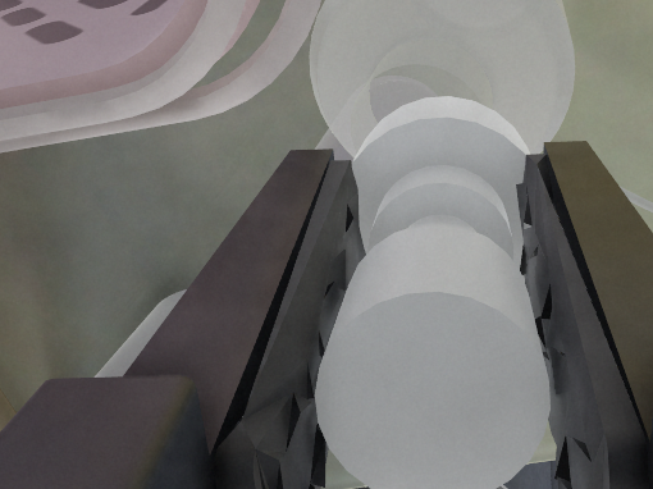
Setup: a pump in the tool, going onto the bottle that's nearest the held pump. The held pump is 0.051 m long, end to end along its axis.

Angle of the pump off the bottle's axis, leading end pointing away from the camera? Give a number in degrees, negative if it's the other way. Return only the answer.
10

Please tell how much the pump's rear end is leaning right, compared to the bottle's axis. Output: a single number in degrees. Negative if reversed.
2

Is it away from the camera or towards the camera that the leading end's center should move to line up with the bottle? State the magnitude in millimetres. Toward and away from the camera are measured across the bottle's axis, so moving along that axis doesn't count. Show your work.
Leading end at [444, 185], bottle at [430, 97]
Gap along the axis ≈ 15.4 mm
Pushed straight on, it lands at [454, 141]
Its miss has a component of 35.3 px away from the camera
Scale that way ≈ 5.94 px/mm
Offset = 35.3 / 5.94 = 5.9 mm
Answer: towards, 5.9 mm

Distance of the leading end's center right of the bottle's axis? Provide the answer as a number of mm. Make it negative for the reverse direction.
5.4

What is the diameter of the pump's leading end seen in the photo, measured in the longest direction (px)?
183 px

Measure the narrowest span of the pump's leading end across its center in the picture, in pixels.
173 px

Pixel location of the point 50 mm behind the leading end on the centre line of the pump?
[426, 420]

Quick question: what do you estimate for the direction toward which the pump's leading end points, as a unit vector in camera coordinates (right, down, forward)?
[0.02, -0.23, 0.97]
